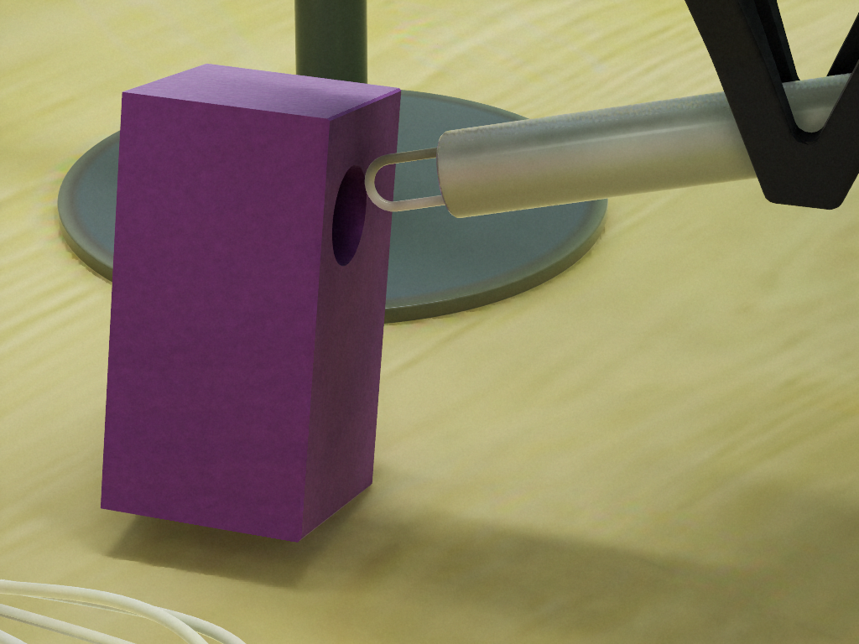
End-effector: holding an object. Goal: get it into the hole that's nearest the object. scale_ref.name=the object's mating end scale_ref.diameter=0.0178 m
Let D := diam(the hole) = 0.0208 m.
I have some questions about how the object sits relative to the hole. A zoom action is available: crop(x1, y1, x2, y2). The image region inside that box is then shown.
crop(220, 0, 610, 390)
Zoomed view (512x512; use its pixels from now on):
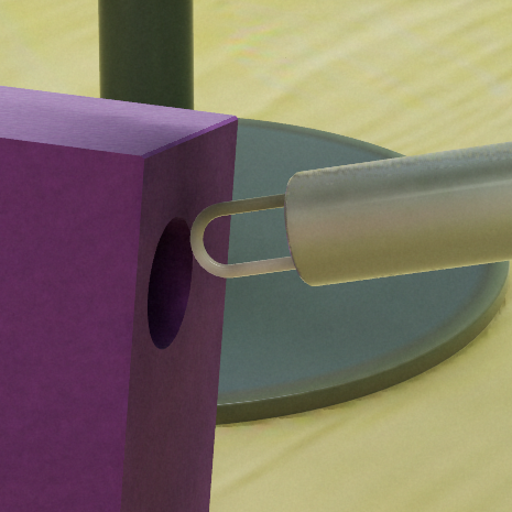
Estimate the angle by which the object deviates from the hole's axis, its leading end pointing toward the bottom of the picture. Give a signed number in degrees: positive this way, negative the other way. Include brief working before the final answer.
Leading end at [190, 245]
30 mm back along its center line: [373, 219]
If it were straight, that would be at [375, 270]
The difference has a component of 50.4 px toward the top of the picture
At about 6.53 px/mm, that's 50.4 / 6.53 = 7.7 mm
Its tail end leans asin(7.7 / 30) = 15° that way, so its leading end points toward the bottom of the picture
So: 15
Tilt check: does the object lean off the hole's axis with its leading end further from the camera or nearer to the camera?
further
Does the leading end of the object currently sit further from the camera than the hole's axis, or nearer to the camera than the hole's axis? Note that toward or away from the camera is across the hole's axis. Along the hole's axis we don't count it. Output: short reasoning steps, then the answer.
Leading end at [190, 245], hole at [170, 283]
Gap along the axis ≈ 1.6 mm
Pushed straight in, it lands at [181, 243]
Its miss has a component of 5.4 px further from the camera
Scale that way ≈ 1.99 px/mm
Offset = 5.4 / 1.99 = 2.7 mm
So: further
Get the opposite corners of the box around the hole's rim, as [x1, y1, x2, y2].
[147, 216, 192, 349]
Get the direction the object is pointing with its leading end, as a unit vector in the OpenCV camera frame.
[-0.94, 0.12, 0.32]
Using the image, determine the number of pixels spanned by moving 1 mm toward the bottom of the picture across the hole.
6.4
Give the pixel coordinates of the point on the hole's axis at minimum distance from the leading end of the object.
[180, 284]
